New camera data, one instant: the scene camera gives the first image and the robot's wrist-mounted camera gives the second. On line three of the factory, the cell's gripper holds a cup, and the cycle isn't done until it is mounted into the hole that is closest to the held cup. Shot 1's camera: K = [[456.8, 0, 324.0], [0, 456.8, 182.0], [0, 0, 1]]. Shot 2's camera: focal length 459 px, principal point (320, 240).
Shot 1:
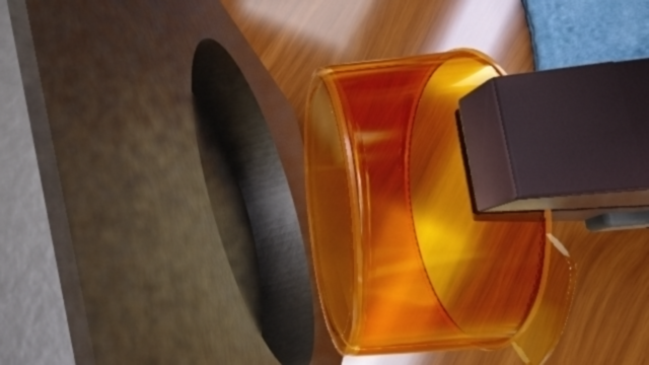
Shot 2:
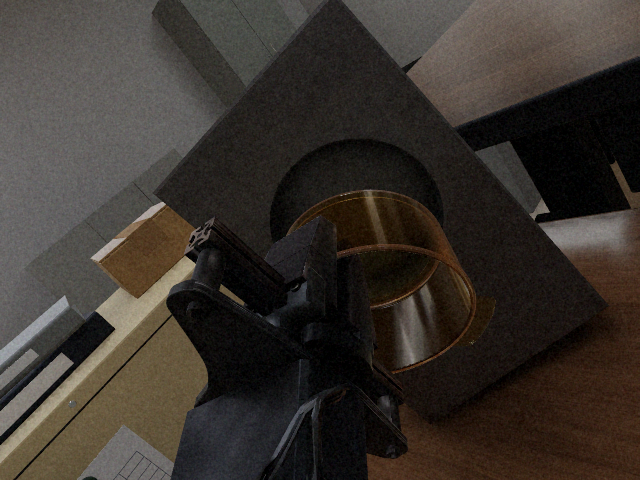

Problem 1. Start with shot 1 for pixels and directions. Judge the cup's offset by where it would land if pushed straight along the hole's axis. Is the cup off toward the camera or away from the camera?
away from the camera
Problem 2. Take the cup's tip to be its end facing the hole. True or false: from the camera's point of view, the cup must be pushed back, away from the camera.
False
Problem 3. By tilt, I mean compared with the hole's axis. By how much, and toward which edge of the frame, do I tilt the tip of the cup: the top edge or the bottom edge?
11° toward the bottom edge
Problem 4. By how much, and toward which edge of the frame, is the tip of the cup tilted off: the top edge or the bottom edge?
11° toward the top edge
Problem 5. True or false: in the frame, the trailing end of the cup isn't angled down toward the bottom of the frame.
False
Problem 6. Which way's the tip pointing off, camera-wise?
Toward the camera.
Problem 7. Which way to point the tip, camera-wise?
Away from the camera.
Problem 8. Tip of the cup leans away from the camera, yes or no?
No
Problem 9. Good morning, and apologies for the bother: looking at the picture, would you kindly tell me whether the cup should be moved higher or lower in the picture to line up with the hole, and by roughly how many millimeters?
Higher, by 6.4 mm
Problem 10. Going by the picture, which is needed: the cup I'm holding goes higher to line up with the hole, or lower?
higher
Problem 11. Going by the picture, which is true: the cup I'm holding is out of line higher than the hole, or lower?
lower
